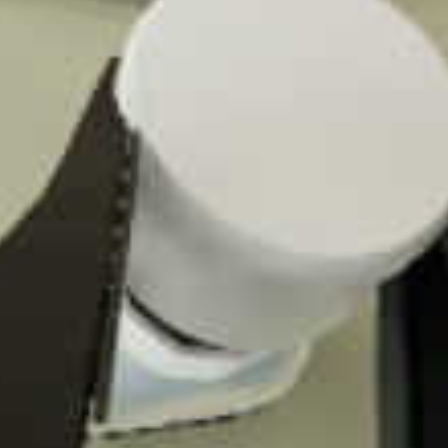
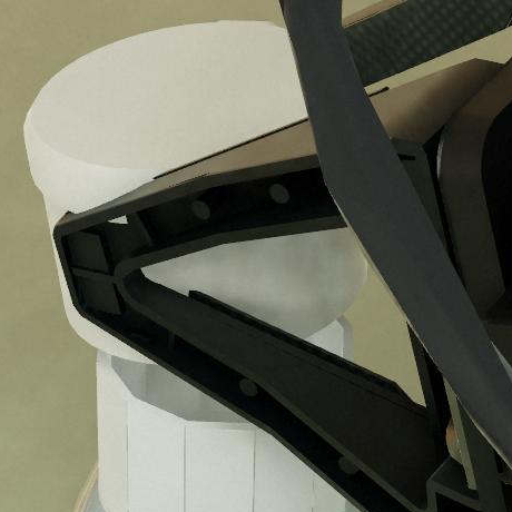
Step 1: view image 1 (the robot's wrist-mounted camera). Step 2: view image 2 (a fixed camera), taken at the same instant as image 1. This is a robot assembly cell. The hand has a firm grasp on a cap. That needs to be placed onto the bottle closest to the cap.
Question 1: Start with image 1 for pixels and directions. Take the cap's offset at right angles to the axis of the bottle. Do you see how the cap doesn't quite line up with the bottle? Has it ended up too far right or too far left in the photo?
It's ended up too far right.
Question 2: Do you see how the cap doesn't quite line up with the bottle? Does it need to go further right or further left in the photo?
It needs to go further left.
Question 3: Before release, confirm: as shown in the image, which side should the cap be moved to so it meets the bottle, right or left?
Left
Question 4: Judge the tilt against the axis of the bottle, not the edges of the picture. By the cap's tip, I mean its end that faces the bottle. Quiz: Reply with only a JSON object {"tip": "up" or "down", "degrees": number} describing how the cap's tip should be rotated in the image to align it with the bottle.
{"tip": "up", "degrees": 11}
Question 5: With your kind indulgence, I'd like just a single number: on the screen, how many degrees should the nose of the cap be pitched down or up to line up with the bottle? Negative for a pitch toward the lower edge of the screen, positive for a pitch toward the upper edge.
+11°
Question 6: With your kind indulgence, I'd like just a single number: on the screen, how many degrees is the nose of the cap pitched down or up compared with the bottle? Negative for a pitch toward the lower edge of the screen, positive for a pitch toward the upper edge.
-11°
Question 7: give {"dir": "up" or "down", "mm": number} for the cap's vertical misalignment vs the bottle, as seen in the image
{"dir": "up", "mm": 2}
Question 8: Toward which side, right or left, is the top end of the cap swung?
right
